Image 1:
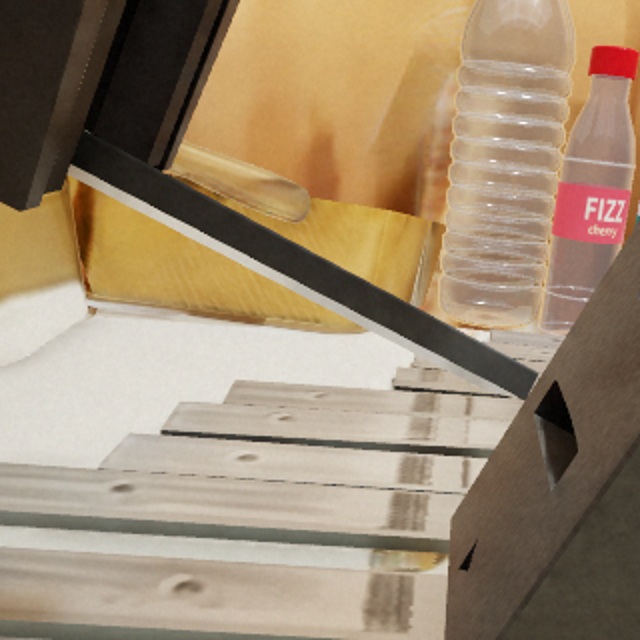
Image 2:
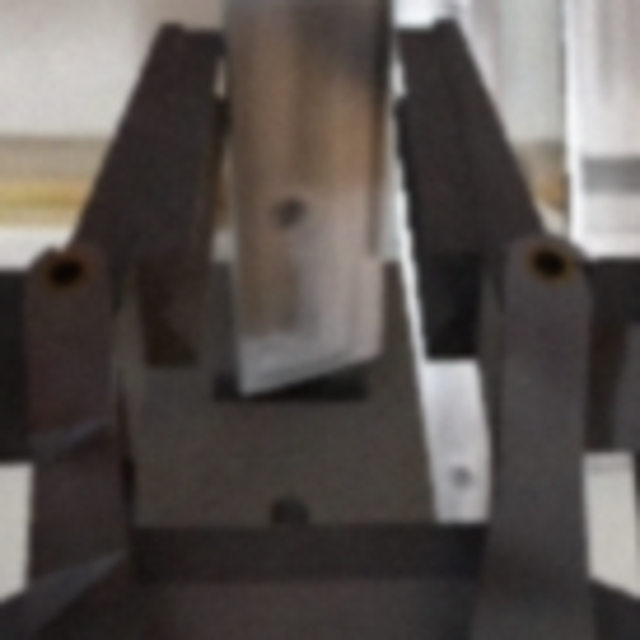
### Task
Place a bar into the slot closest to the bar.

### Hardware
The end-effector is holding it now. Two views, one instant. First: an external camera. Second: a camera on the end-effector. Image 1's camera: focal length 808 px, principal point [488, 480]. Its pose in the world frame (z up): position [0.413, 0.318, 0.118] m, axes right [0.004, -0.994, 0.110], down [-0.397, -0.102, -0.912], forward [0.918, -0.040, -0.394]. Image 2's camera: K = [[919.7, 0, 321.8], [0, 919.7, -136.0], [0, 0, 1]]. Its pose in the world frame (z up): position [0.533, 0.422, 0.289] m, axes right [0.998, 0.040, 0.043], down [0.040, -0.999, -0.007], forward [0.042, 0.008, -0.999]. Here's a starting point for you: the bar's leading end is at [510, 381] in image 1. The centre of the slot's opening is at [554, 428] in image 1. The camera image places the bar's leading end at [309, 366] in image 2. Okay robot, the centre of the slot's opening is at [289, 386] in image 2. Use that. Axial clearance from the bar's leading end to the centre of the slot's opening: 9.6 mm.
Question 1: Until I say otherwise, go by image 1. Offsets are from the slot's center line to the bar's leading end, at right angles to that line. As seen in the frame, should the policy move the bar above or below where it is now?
Below
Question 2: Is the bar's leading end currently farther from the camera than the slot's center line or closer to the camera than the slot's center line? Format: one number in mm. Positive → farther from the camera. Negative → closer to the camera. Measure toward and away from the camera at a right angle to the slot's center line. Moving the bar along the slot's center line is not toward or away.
3.8
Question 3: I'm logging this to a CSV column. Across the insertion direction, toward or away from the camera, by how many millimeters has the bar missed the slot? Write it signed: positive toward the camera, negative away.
-3.8
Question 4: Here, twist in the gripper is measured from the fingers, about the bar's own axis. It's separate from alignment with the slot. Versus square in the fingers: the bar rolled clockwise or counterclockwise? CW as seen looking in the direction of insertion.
Counterclockwise
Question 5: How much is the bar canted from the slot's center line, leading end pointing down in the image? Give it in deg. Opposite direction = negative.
-2
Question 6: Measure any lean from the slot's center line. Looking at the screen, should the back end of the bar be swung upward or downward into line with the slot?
upward
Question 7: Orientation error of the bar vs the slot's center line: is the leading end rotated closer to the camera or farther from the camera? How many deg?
Farther, 1 deg
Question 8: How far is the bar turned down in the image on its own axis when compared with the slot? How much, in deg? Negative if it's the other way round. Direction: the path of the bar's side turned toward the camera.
-17
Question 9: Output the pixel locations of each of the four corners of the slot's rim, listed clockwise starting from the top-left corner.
[556, 376], [581, 447], [550, 492], [533, 413]
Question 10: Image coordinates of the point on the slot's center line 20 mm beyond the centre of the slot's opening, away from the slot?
[449, 369]
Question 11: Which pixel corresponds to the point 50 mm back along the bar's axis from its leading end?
[226, 232]
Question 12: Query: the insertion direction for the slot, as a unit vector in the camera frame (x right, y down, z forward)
[0.86, 0.46, 0.22]
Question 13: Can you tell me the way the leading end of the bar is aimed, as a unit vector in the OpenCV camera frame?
[0.87, 0.43, 0.23]
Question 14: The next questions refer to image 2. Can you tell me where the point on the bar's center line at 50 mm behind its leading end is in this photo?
[310, 191]
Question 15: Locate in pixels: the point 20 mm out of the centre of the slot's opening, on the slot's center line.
[291, 325]
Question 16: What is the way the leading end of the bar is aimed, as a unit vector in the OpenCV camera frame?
[-0.01, 0.93, 0.38]
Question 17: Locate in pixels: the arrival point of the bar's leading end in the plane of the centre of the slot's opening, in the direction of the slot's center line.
[308, 395]
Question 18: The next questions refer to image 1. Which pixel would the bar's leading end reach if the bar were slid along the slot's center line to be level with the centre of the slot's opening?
[558, 408]
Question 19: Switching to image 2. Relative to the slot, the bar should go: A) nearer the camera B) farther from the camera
B
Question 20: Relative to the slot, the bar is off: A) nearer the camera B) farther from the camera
A
